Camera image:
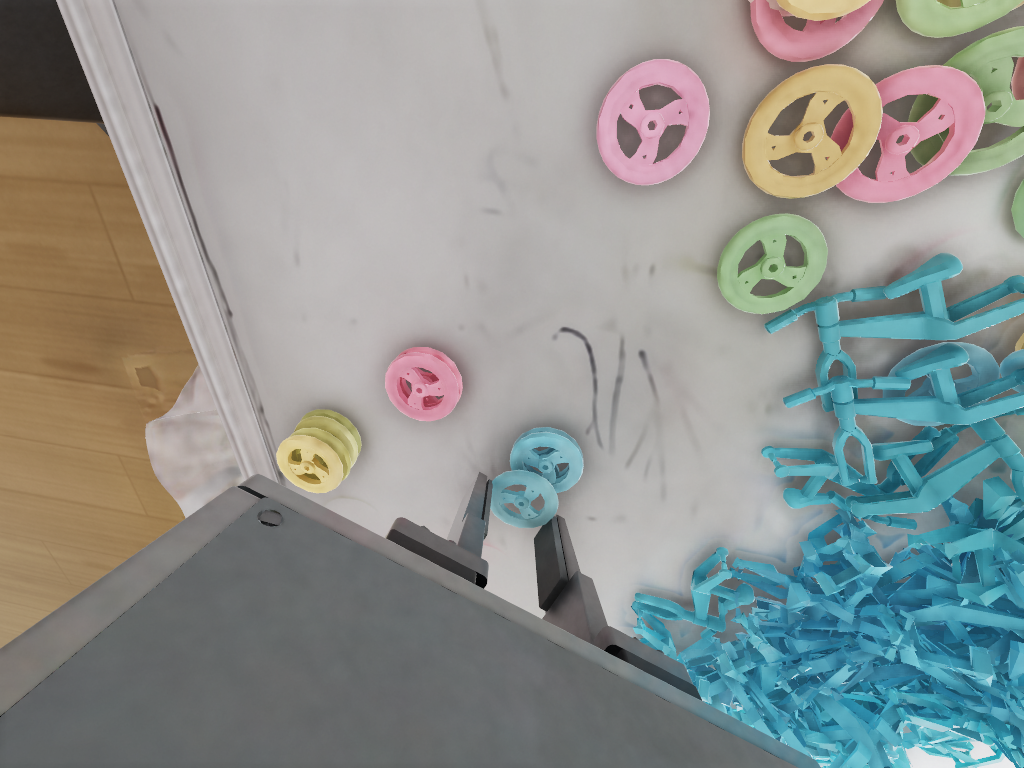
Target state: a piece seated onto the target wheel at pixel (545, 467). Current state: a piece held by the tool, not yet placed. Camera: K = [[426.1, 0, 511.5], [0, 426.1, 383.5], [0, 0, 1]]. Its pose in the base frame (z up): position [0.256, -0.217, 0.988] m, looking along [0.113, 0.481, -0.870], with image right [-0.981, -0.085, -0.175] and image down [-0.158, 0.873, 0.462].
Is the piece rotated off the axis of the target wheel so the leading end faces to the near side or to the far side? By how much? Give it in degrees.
0°

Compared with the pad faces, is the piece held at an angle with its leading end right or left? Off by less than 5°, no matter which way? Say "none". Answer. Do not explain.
none

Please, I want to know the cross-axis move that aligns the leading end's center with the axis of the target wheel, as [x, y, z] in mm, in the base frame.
[-7.5, -16.3, 0.0]

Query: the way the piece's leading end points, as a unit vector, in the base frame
[0.01, -0.01, -1.00]

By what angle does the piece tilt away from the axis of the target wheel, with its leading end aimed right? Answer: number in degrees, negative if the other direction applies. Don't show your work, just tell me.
-1

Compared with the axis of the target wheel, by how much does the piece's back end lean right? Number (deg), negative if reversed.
1

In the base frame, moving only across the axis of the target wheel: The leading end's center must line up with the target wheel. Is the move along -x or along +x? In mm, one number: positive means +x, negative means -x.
-7.5

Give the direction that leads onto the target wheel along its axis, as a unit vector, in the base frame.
[0.00, 0.00, -1.00]

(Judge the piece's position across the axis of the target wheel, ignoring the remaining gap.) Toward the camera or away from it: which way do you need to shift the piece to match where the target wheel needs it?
Toward

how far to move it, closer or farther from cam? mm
closer, 16.5 mm
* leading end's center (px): (523, 495)
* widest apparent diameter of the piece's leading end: 70 px
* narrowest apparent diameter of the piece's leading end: 52 px
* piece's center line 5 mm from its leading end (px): (521, 504)
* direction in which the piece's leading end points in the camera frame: [0.17, -0.47, 0.87]
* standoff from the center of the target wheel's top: 1.4 mm
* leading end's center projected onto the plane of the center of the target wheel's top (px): (523, 493)
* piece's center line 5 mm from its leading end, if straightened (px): (521, 504)
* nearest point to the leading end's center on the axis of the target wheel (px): (545, 469)
